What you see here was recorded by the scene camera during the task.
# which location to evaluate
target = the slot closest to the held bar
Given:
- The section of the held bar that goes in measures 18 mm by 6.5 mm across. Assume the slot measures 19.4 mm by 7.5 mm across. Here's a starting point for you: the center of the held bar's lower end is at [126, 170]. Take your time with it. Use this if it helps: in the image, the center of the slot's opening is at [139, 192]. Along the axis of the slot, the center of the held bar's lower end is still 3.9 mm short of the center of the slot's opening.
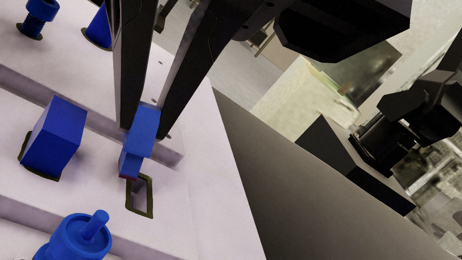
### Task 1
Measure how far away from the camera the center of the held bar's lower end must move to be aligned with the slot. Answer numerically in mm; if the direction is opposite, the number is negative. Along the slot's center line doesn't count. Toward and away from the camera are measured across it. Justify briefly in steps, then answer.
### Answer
Bottom at [126, 170], slot at [139, 192]
Gap along the axis ≈ 3.9 mm
Pushed straight in, it lands at [121, 177]
Its miss has a component of 0.8 px farther from the camera
Scale that way ≈ 1.54 px/mm
Offset = 0.8 / 1.54 = 0.5 mm
Final answer: -0.5
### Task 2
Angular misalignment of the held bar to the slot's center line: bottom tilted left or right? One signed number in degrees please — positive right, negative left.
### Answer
18
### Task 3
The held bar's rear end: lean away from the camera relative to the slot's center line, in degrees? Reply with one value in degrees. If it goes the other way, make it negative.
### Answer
13
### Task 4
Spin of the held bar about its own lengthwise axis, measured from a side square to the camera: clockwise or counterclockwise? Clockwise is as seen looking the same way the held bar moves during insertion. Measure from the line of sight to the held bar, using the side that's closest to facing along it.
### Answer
counterclockwise
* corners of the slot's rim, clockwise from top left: [131, 172], [147, 179], [148, 214], [130, 206]
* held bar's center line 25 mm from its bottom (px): [148, 108]
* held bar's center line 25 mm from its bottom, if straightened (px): [163, 123]
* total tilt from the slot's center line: 22°
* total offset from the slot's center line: 8.9 mm
